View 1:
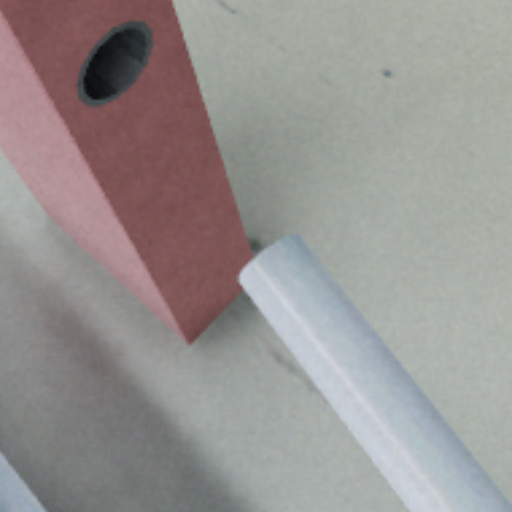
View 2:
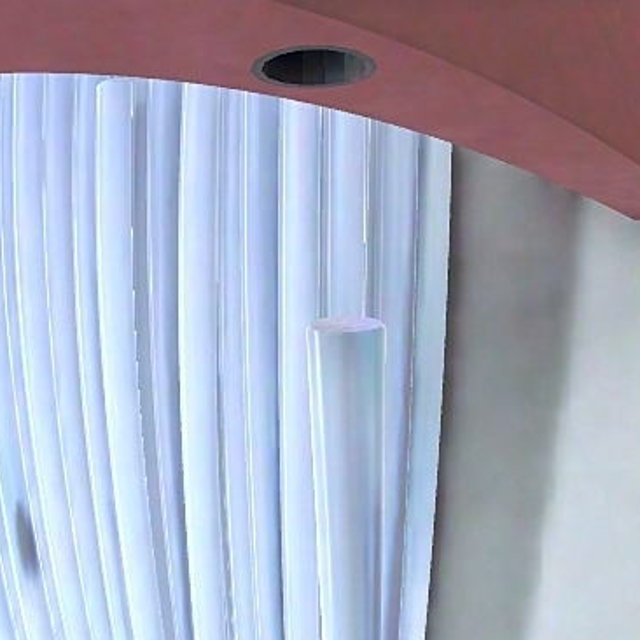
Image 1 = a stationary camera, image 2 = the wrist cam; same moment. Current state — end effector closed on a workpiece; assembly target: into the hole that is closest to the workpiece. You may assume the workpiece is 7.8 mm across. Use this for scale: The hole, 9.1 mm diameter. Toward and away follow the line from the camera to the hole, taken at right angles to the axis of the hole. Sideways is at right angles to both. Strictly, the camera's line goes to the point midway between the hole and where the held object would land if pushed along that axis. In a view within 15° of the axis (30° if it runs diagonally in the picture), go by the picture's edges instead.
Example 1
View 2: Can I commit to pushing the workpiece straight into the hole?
No. Tilt the workpiece's tail end 15° toward the viewer, pivoting on its leading end. Shift the workpiece 2.5 mm to the left and 7.3 mm toward the viewer. Then guide it straight in.
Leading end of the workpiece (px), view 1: (267, 255)
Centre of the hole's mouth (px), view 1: (115, 64)
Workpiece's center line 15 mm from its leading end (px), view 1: (362, 378)
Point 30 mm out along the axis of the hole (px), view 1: (330, 234)
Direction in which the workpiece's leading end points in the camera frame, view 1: [-0.58, -0.75, 0.32]
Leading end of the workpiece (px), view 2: (346, 323)
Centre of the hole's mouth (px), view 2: (313, 68)
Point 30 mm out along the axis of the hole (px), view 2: (319, 381)
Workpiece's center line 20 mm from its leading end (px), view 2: (349, 496)
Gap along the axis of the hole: 24.7 mm
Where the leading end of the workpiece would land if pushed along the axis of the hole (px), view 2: (342, 94)
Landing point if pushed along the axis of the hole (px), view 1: (104, 119)
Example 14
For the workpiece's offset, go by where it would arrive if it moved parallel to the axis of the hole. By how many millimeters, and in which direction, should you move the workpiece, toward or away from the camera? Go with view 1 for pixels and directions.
5.5 mm toward the camera
